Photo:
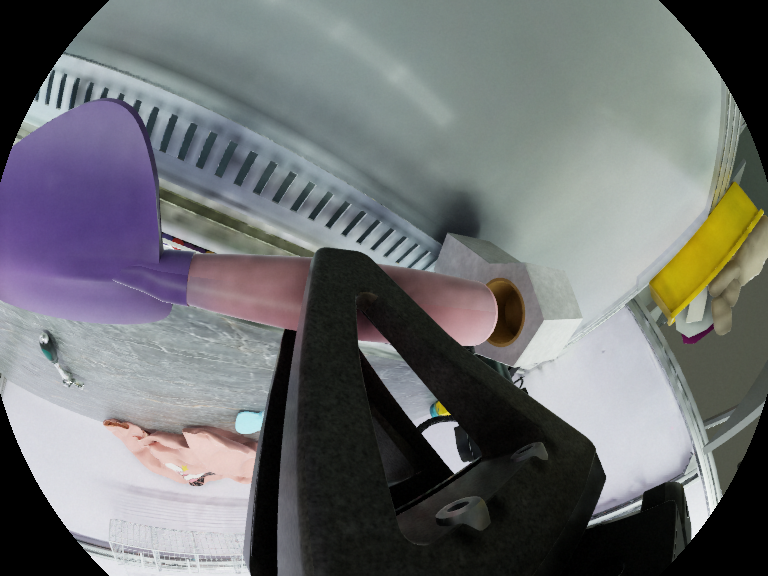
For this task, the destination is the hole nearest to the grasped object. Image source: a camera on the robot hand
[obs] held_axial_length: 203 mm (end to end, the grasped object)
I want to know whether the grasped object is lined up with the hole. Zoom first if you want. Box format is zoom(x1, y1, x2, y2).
zoom(220, 110, 580, 470)
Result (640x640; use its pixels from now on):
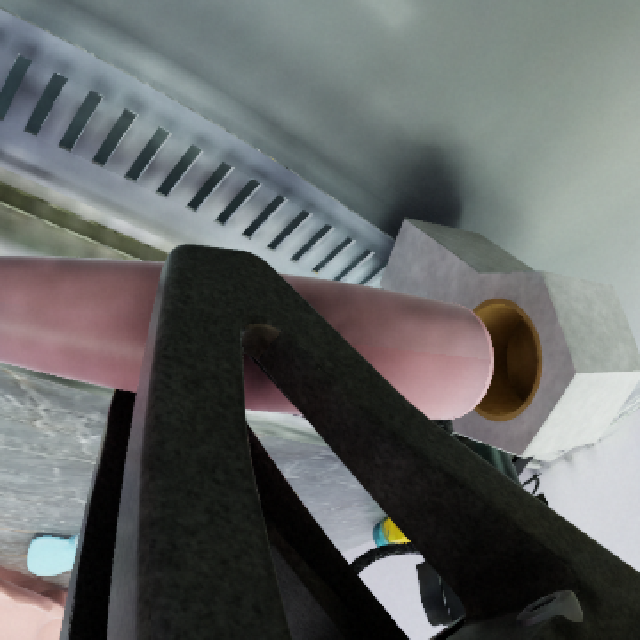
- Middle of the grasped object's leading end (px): [450, 359]
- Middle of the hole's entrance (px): [496, 359]
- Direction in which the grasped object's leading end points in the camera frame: [0.83, 0.08, 0.56]
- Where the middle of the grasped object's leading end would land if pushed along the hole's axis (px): [495, 359]

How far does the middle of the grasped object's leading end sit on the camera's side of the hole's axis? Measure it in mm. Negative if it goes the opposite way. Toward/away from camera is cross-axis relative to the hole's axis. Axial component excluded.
-0.1

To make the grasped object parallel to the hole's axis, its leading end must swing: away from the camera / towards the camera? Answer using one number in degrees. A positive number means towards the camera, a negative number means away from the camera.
11

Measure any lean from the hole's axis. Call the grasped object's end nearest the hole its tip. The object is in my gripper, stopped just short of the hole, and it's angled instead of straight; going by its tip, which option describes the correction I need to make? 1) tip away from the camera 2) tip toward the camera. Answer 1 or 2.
2
